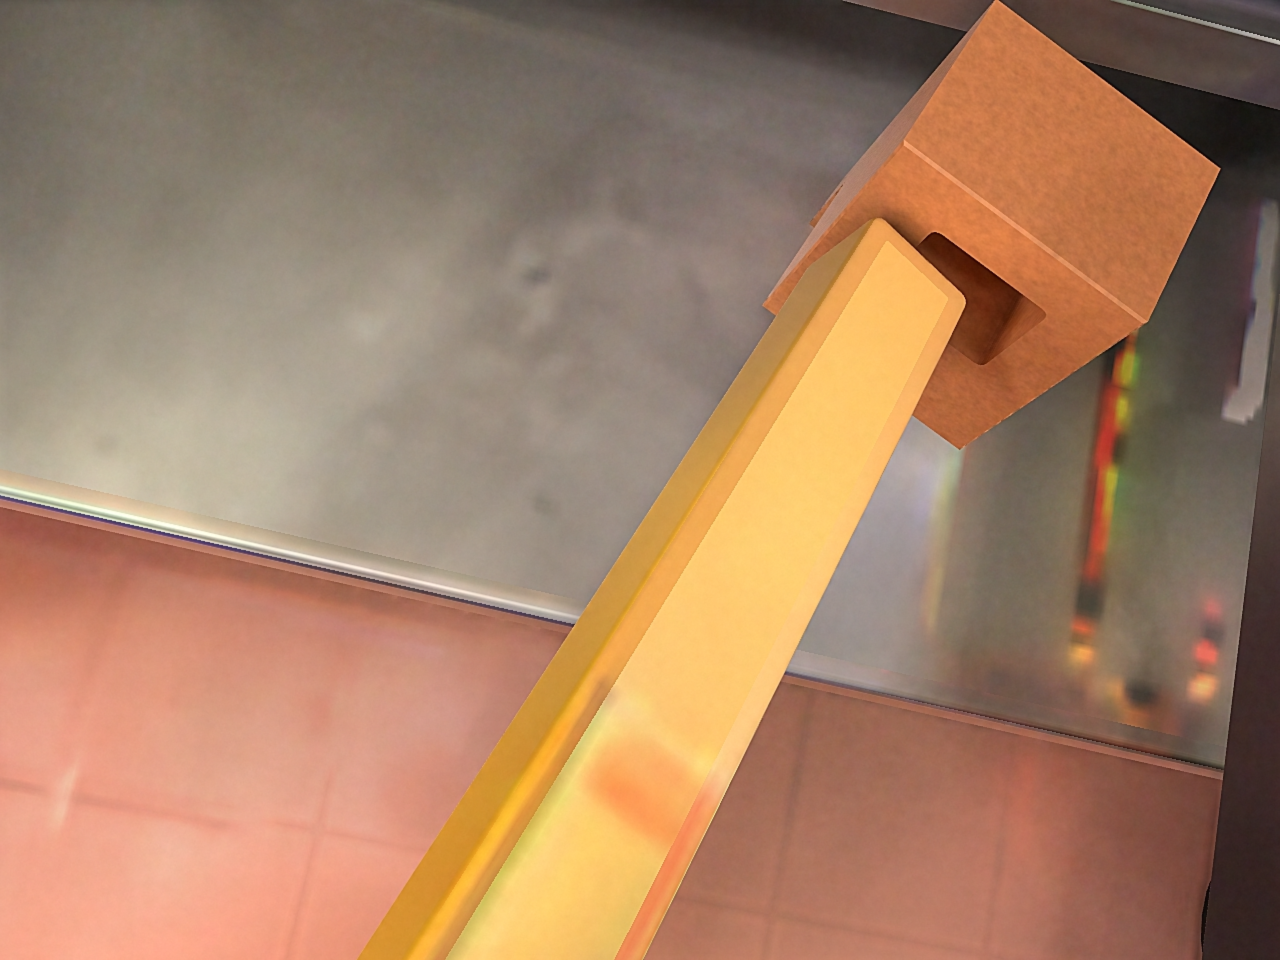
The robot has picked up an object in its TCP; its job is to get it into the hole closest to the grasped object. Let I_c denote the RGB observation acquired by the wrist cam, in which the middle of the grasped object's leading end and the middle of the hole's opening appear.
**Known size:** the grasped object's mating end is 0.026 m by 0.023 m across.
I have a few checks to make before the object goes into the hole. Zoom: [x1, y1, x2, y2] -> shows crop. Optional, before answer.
[690, 150, 1250, 710]
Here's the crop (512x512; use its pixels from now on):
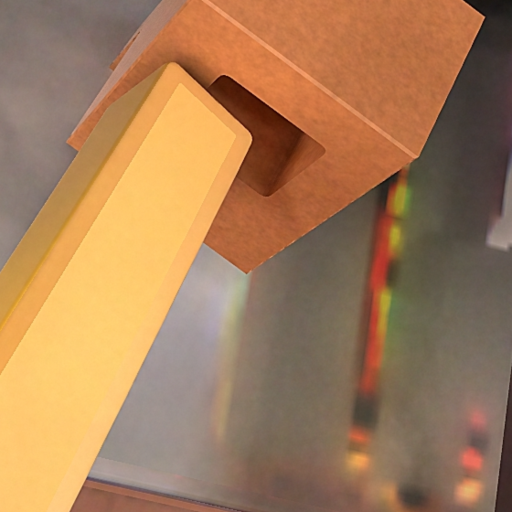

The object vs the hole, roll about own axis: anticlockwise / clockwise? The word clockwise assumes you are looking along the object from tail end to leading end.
Clockwise

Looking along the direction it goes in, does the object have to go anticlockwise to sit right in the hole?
Yes

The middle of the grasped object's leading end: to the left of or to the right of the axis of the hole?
Left

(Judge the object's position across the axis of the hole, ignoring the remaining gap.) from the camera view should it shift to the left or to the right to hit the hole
to the right

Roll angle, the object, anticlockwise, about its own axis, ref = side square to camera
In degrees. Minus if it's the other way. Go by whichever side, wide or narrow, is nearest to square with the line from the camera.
-19

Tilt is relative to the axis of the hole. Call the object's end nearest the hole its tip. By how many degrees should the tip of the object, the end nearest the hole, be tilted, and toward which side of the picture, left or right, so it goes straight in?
2° to the right

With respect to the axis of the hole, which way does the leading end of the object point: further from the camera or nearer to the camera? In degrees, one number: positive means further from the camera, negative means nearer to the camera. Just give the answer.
4

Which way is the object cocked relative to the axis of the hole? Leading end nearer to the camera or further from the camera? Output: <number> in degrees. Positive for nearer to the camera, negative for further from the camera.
-4

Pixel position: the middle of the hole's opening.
(245, 138)

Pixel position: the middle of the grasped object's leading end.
(181, 118)

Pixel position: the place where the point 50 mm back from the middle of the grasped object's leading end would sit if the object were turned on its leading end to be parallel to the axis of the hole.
(74, 290)

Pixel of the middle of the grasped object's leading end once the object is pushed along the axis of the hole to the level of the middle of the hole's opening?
(188, 106)
